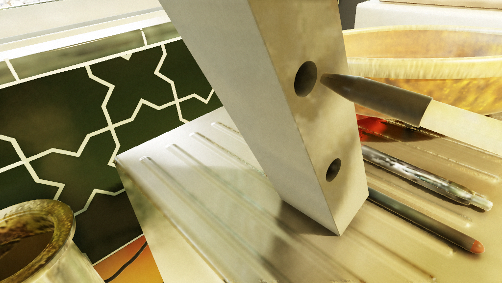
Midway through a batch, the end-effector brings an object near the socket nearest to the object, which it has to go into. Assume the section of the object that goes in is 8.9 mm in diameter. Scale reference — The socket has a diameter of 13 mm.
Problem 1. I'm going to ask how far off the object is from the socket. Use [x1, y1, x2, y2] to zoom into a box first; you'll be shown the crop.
[250, 0, 430, 180]
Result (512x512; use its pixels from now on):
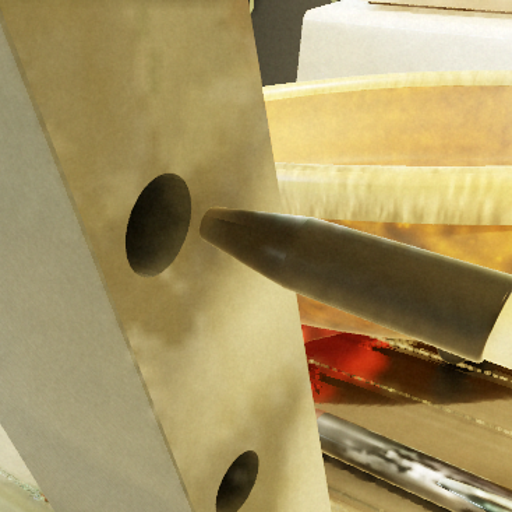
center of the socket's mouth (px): (159, 226)
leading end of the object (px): (206, 222)
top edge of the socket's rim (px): (175, 173)
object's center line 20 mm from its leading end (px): (366, 276)
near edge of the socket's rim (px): (128, 218)
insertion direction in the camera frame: [-0.68, -0.35, 0.64]
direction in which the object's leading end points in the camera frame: [-0.74, -0.41, 0.53]
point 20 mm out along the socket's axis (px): (305, 266)
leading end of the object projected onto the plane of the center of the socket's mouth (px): (172, 213)

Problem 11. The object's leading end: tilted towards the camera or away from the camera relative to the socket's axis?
towards

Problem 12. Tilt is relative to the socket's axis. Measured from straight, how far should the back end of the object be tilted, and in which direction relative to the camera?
7°, toward the camera

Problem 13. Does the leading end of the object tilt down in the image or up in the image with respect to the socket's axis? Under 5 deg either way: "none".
none

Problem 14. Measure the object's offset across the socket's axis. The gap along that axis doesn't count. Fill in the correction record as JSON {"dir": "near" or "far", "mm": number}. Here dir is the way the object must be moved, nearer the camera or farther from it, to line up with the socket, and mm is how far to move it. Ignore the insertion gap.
{"dir": "near", "mm": 2.0}

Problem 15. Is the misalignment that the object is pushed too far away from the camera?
Yes
